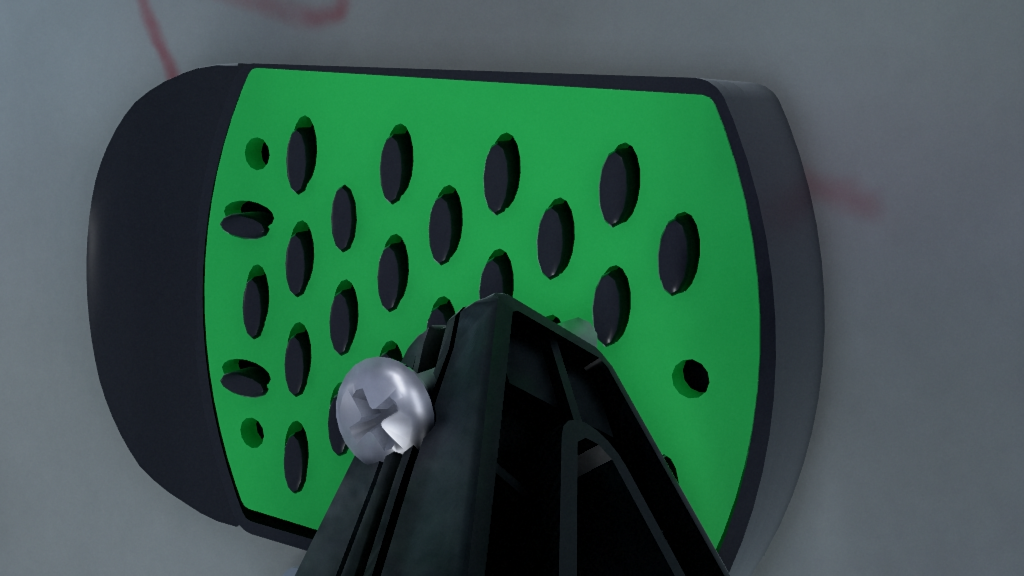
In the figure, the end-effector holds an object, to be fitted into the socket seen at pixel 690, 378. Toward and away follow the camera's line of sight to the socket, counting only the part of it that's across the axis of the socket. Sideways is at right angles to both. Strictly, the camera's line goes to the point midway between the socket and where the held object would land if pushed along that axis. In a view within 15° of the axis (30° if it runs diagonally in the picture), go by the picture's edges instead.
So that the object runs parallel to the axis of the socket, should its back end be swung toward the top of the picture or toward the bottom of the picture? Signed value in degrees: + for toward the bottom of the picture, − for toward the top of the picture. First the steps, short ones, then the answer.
Leading end at (578, 338)
30 mm back along its center line: (380, 416)
If it were straight, that would be at (374, 410)
The difference has a component of 7.7 px toward the bottom of the picture
At about 14.9 px/mm, that's 7.7 / 14.9 = 0.5 mm
Its back end leans asin(0.5 / 30) = 1° that way, so its leading end points toward the top of the picture
Final answer: -1
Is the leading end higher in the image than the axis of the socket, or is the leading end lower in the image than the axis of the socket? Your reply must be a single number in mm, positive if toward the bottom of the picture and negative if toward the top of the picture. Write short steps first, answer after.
Leading end at (578, 338), socket at (690, 378)
Gap along the axis ≈ 25.6 mm
Pushed straight in, it lands at (686, 300)
Its miss has a component of 73.4 px toward the top of the picture
Scale that way ≈ 9.25 px/mm
Offset = 73.4 / 9.25 = 7.9 mm
Final answer: -7.9
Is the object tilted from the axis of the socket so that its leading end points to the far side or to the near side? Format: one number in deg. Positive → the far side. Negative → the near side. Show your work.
If it were straight, the object would be seen about 29° from end-on
It's seen about 28° from end-on
Its back end leans 29 - 28 = 1° to the near side, so its leading end points to the far side
Final answer: 1
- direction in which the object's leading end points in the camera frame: [0.49, -0.14, 0.86]
